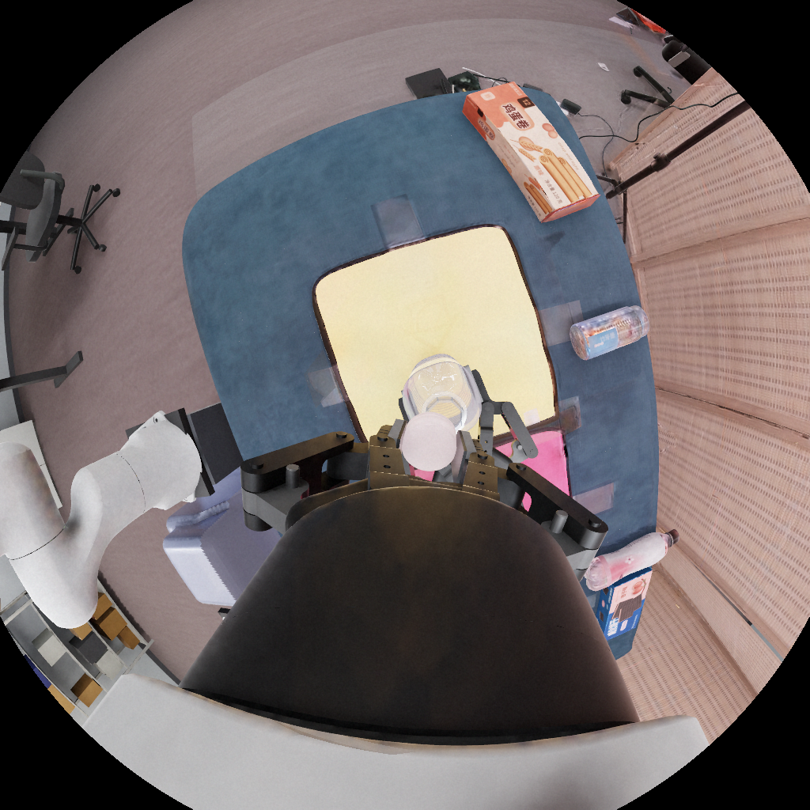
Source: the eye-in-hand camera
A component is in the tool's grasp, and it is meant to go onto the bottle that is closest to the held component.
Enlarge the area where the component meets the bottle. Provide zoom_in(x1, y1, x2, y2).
zoom_in(370, 380, 490, 500)
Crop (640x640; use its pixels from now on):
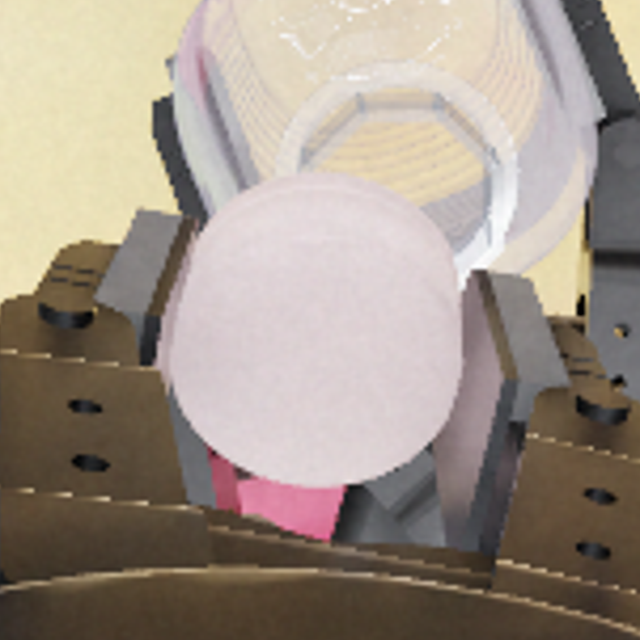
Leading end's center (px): (322, 296)
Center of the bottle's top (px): (401, 212)
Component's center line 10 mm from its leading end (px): (317, 339)
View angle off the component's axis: 28°
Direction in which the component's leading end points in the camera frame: [0.12, -0.38, 0.92]
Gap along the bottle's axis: 10.5 mm
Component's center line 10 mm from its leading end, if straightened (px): (322, 324)
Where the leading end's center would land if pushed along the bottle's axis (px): (321, 270)
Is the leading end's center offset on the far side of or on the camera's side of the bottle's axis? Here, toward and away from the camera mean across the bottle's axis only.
Far side
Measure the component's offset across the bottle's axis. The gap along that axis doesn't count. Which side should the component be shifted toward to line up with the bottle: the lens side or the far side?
the lens side
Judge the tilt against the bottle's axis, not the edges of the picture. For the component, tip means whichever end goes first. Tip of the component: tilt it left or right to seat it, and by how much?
Left by 4°
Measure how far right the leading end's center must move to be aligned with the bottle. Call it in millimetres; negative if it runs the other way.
+10.2
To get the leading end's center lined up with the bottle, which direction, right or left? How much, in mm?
10.2 mm right
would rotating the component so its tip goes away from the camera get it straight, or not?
yes
